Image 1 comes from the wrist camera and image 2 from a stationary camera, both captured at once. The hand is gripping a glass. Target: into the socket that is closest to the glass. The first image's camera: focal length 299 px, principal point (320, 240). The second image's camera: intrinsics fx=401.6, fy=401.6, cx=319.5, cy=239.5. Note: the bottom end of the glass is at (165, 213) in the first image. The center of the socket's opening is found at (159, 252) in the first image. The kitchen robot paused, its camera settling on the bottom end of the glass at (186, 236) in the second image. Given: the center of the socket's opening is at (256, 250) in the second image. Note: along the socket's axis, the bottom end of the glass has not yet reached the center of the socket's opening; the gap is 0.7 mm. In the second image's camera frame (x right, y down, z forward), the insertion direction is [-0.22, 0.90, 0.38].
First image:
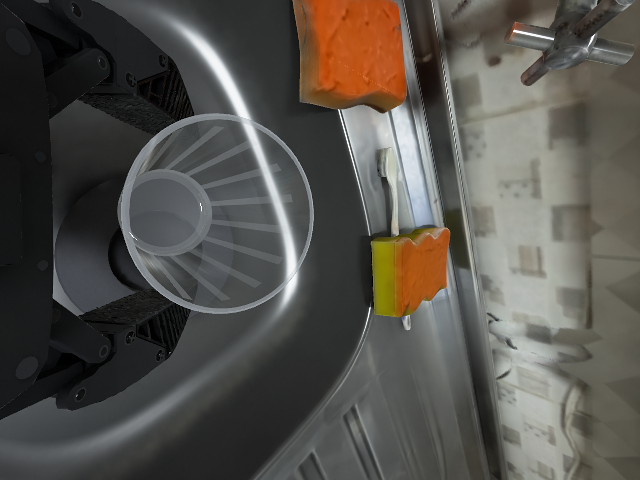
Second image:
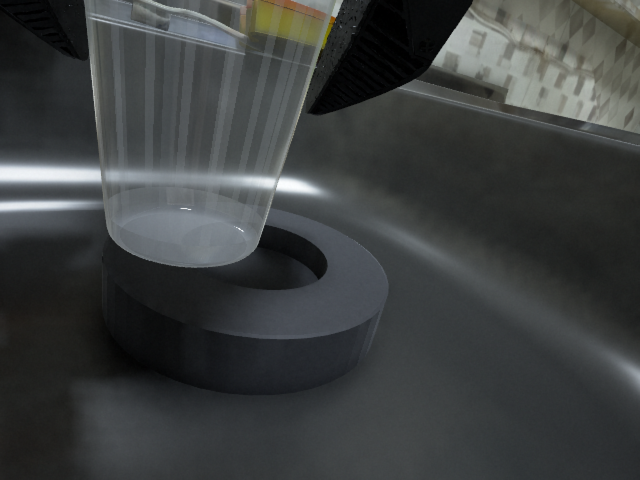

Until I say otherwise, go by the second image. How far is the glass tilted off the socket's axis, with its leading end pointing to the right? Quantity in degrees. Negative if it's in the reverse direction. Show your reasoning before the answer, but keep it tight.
Leading end at (186, 236)
50 mm back along its center line: (199, 123)
If it were straight, that would be at (197, 123)
The difference has a component of 2.2 px to the right
At about 2.65 px/mm, that's 2.2 / 2.65 = 0.8 mm
Its back end leans asin(0.8 / 50) = 1° that way, so its leading end points to the left
Answer: -1
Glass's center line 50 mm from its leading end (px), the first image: (184, 214)
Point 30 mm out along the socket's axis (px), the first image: (169, 257)
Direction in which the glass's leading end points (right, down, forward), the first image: [-0.65, -0.08, 0.76]
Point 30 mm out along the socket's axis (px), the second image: (267, 188)
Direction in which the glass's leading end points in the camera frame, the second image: [-0.23, 0.90, 0.37]
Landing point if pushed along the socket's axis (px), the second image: (186, 238)
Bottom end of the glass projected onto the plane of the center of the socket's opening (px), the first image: (165, 213)
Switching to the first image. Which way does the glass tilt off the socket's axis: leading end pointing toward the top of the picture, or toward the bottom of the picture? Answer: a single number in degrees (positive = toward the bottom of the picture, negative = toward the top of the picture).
-1
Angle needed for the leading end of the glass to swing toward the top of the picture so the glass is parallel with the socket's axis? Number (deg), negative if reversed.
-1
